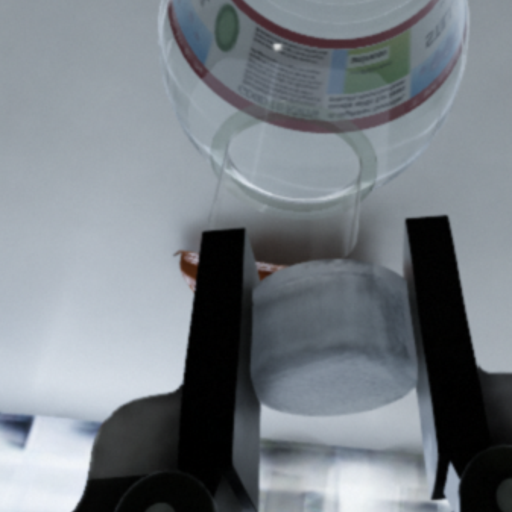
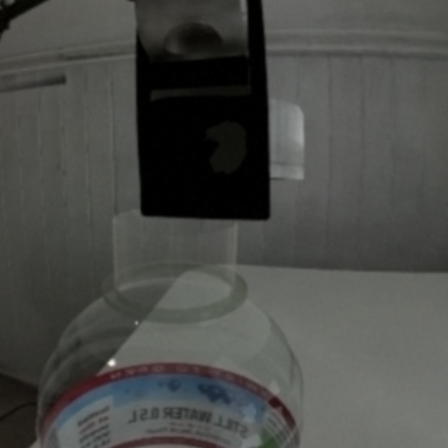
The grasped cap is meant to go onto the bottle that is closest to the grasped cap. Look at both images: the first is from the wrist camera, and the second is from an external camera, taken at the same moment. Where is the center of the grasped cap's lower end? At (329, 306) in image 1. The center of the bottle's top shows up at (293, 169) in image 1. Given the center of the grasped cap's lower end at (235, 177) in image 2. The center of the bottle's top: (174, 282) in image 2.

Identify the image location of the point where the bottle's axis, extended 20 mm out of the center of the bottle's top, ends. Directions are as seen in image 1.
(278, 262)
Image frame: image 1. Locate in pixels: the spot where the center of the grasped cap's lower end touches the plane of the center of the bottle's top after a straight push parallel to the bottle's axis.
(338, 211)
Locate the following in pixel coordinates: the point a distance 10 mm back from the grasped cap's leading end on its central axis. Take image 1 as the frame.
(333, 360)
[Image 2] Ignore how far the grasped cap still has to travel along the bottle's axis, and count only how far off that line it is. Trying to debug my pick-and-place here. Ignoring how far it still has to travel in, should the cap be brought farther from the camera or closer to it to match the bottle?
Closer
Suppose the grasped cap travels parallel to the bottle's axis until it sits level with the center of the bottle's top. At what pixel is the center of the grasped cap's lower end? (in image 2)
(232, 272)
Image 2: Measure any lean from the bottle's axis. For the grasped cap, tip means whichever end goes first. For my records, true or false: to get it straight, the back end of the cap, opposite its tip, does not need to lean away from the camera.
True
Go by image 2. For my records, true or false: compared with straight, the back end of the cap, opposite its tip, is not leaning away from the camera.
False
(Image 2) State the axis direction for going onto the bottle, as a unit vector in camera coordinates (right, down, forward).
[0.02, 0.99, 0.13]
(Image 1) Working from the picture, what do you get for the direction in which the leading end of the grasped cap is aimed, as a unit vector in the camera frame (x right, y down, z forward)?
[-0.07, -0.78, 0.62]
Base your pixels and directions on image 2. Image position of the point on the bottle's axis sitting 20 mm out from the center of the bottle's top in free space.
(175, 186)
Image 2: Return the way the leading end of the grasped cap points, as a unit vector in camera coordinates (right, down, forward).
[-0.03, 1.00, -0.01]
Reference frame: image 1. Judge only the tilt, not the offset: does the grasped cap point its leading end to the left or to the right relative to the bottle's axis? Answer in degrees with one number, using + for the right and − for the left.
-8
